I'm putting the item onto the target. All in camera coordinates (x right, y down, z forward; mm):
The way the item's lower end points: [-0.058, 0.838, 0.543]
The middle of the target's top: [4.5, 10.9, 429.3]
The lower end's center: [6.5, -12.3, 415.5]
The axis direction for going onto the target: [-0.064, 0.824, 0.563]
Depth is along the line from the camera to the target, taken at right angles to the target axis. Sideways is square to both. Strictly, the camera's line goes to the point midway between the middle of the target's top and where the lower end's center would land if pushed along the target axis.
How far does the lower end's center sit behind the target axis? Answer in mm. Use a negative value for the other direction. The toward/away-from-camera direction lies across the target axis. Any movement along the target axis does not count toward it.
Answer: +1.7
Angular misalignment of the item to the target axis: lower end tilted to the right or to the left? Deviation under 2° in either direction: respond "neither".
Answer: neither
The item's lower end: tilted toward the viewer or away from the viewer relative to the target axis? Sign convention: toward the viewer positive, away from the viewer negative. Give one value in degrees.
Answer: +1
